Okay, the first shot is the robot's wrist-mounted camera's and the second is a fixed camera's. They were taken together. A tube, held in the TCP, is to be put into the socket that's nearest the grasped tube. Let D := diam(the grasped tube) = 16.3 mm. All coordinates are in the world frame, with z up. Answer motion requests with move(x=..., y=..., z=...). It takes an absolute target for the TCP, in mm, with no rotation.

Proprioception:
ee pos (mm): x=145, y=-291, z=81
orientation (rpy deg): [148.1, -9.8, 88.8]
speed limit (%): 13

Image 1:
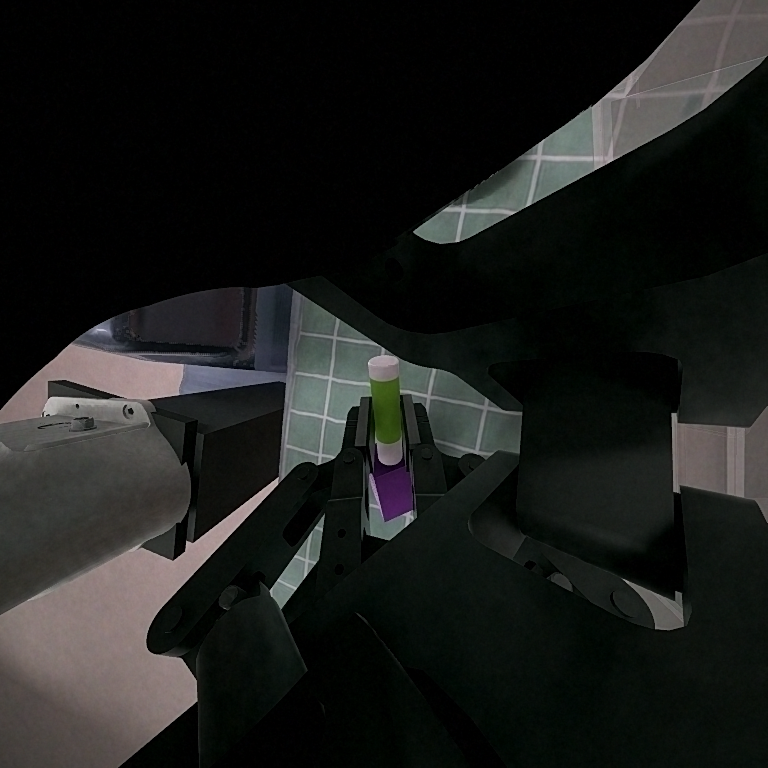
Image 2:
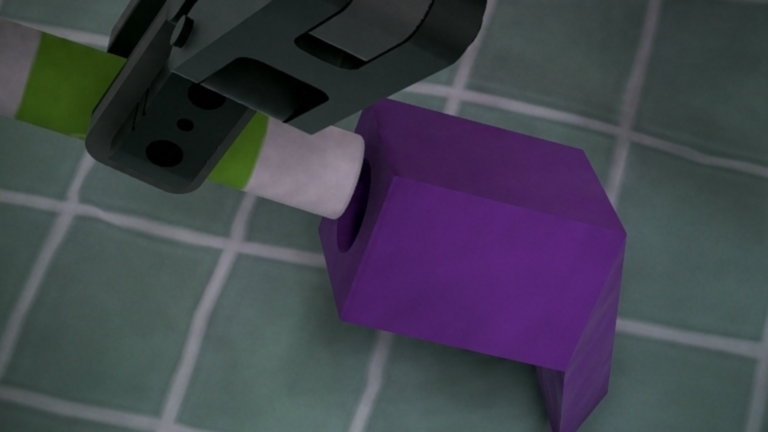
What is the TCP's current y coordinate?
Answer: -291 mm
